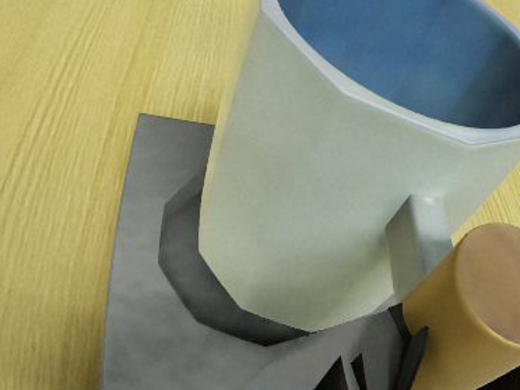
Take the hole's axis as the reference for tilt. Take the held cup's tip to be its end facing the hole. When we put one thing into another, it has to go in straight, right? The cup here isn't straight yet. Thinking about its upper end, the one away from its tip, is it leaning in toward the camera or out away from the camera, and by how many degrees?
Out away from the camera, 4.5 degrees.

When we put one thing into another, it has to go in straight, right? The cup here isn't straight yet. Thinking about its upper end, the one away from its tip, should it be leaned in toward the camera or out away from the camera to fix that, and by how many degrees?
In toward the camera, 4.5 degrees.

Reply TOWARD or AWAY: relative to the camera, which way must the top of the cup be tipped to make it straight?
TOWARD

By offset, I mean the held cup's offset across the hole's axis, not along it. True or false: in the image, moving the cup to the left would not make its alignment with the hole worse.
True

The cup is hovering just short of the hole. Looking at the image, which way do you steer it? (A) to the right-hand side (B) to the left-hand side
B

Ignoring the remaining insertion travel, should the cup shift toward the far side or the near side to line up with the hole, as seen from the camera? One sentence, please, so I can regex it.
It should shift toward the near side.

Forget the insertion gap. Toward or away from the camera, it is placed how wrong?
Too far away from the camera
